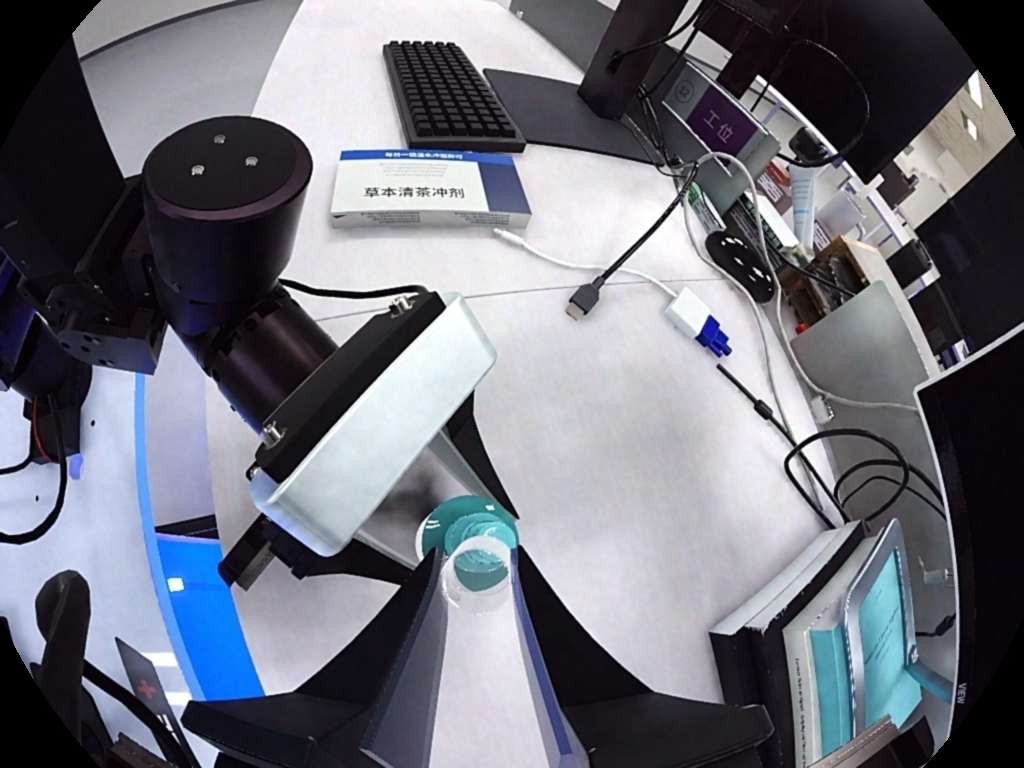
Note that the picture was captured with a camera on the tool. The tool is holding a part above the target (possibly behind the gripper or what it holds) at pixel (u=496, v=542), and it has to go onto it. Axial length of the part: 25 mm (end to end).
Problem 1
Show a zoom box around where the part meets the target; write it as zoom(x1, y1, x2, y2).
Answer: zoom(420, 480, 590, 650)
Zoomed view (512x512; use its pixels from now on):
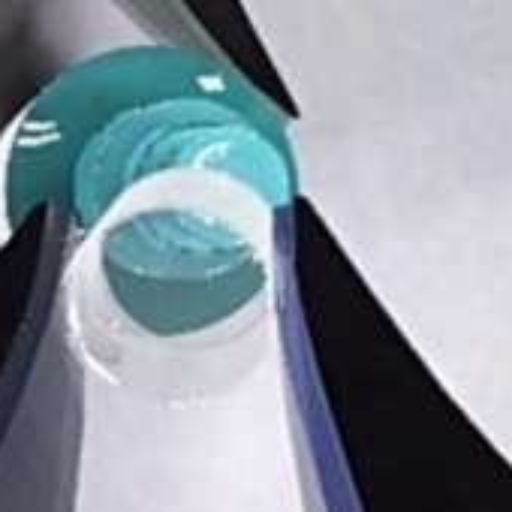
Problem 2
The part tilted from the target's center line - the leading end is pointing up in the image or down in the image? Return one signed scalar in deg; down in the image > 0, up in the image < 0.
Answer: -8
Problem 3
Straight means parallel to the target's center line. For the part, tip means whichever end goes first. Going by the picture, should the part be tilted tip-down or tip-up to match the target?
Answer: tip-down
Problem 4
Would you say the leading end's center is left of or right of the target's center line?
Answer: left
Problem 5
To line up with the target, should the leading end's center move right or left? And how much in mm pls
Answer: right, 6.0 mm
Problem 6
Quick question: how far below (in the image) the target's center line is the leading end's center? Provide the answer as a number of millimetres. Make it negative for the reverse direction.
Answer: +8.1
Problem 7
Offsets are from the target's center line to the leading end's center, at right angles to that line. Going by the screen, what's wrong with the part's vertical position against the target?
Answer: It's low
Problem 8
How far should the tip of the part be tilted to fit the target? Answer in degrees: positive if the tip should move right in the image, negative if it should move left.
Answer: -16°
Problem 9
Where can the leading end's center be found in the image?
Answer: (191, 259)
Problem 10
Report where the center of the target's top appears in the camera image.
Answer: (229, 187)
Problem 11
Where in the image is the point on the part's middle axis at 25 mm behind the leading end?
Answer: (169, 310)
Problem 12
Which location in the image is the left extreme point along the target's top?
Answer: (167, 186)
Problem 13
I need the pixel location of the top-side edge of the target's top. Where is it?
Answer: (230, 125)
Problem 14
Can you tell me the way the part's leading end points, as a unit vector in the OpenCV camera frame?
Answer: [0.01, 0.28, 0.96]
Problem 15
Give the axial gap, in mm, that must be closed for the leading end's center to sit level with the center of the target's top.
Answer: Unclear from nearly end-on: roughly 0 to 11 mm. A look from the side would help.
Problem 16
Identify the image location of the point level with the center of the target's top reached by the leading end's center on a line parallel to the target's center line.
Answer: (178, 255)
